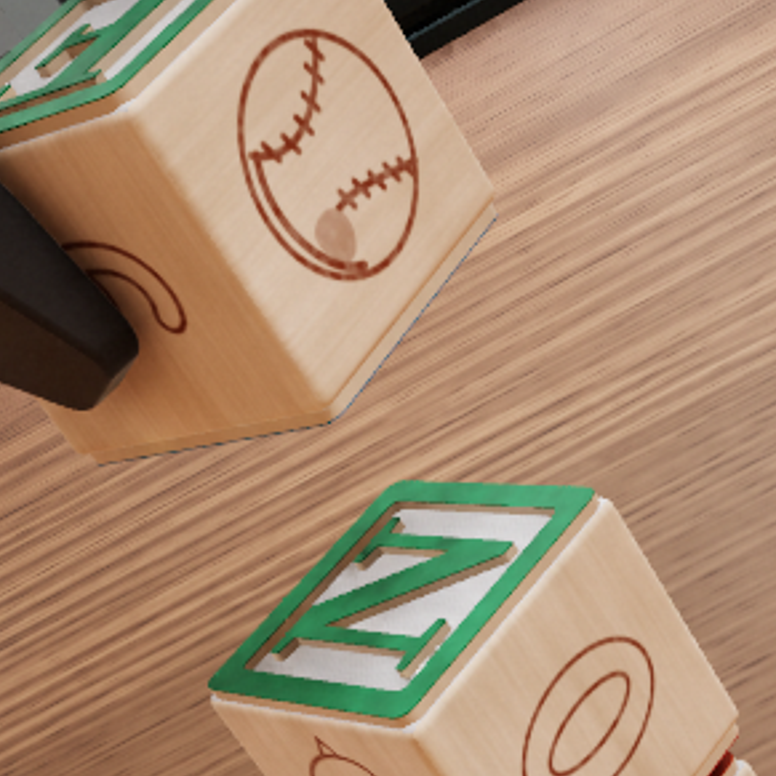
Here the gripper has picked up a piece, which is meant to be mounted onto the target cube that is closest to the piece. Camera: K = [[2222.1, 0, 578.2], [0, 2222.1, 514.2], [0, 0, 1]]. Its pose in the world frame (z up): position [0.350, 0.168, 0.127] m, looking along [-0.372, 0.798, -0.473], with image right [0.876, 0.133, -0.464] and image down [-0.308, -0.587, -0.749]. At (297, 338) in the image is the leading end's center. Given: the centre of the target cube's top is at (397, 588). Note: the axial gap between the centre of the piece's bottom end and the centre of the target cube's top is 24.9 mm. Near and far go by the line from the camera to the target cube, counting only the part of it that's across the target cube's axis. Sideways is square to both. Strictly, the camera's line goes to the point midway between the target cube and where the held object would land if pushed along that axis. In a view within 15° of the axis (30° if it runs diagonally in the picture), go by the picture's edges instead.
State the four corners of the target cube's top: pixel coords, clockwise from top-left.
(393, 478), (601, 485), (402, 720), (200, 688)
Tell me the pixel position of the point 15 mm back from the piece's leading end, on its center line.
(199, 190)
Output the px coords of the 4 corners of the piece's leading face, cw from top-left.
(265, 267), (506, 207), (336, 425), (87, 469)
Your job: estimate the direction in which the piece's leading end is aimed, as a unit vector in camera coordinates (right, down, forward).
[0.47, 0.75, 0.46]
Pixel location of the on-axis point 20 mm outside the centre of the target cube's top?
(278, 414)
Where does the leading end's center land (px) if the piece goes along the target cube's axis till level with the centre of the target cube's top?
(444, 558)
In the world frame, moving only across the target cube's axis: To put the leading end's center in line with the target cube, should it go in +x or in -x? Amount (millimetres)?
-x, 4.4 mm
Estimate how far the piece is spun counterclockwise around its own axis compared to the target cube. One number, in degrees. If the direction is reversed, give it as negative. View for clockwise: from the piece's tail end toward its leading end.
11
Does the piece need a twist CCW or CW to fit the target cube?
It needs an 11° twist CW.
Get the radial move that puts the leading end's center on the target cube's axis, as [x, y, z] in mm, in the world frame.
[-4.4, -2.2, 0.0]
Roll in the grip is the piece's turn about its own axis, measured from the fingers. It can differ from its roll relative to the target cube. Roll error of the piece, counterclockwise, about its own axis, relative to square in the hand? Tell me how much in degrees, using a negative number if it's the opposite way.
12
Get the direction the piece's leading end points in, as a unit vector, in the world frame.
[0.00, -0.01, -1.00]
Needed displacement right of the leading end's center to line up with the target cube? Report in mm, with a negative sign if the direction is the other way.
-4.9
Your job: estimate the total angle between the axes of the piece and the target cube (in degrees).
1°
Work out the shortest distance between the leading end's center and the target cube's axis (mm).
4.9 mm
